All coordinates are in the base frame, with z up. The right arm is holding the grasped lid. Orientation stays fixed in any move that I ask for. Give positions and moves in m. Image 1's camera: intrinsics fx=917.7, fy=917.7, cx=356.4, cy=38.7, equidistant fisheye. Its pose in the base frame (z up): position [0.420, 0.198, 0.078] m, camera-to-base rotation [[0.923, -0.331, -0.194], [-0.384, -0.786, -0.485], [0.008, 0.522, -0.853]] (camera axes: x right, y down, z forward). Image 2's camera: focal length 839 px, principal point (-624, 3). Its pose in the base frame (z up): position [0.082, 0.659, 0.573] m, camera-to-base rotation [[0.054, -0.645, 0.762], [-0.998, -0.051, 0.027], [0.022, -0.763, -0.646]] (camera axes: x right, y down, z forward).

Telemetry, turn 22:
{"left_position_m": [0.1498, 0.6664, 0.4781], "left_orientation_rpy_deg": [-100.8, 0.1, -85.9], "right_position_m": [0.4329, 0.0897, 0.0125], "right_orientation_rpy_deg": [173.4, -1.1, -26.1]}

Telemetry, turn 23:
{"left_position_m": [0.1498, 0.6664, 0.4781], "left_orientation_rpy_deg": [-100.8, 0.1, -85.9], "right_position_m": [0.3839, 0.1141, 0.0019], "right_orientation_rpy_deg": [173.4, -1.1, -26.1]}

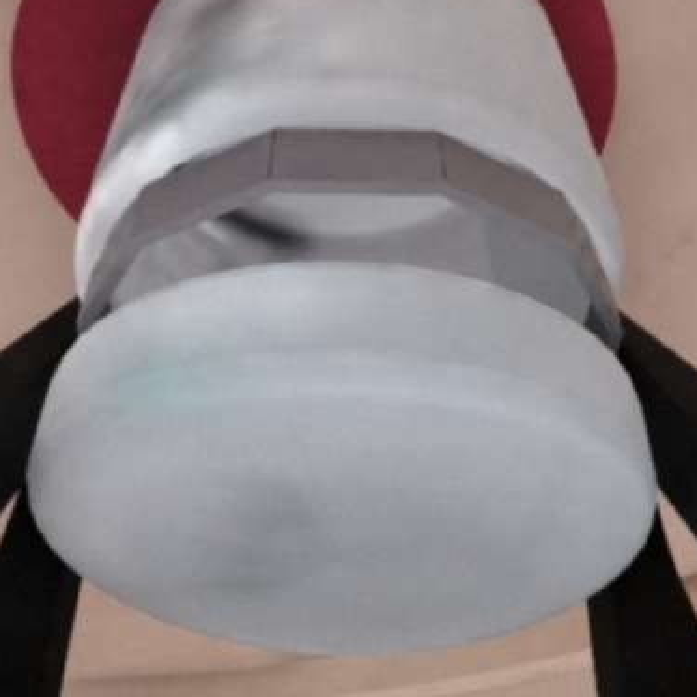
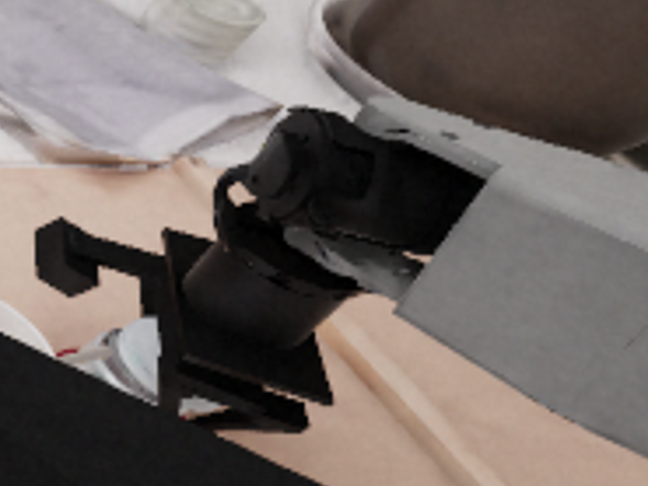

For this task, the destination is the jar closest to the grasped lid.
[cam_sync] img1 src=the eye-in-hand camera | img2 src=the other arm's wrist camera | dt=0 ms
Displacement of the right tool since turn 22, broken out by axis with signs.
[-0.0490, 0.0244, -0.0106]

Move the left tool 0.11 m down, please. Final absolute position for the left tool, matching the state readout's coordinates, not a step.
[0.1498, 0.6664, 0.3681]
